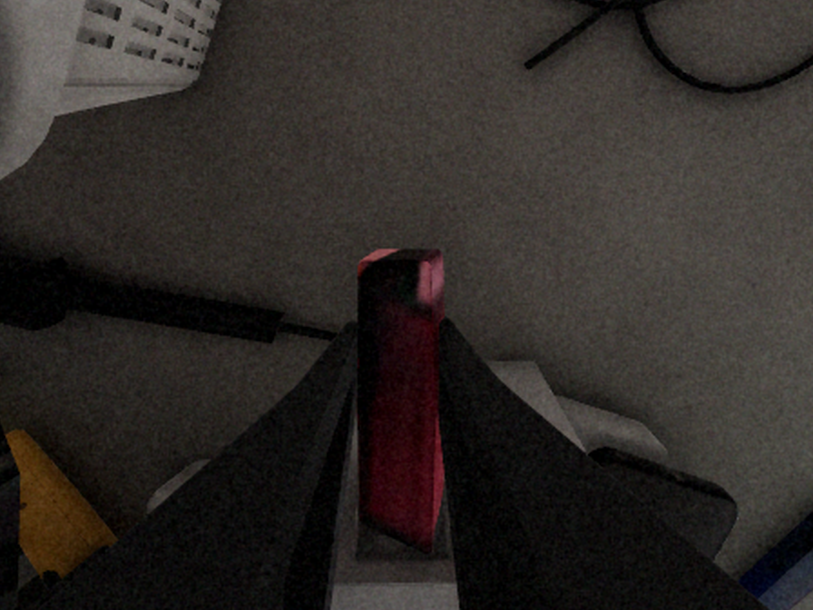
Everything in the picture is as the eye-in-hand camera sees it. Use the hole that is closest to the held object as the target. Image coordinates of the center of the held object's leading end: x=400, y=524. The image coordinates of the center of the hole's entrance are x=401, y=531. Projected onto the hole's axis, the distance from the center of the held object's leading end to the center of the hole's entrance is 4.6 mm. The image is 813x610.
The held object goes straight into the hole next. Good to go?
No. Turn the held object 24° anticlockwise, as seen from its rear end. Then guide it straight in.

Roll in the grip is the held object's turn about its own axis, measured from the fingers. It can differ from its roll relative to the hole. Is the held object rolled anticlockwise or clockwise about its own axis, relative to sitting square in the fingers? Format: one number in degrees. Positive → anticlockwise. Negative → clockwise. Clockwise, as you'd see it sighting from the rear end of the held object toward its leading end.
-24

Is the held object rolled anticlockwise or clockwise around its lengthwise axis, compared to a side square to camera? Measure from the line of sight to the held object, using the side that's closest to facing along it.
clockwise
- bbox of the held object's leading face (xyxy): [358, 495, 442, 559]
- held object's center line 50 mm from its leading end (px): x=398, y=365
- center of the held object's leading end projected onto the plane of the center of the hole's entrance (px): x=401, y=538
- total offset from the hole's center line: 2.0 mm
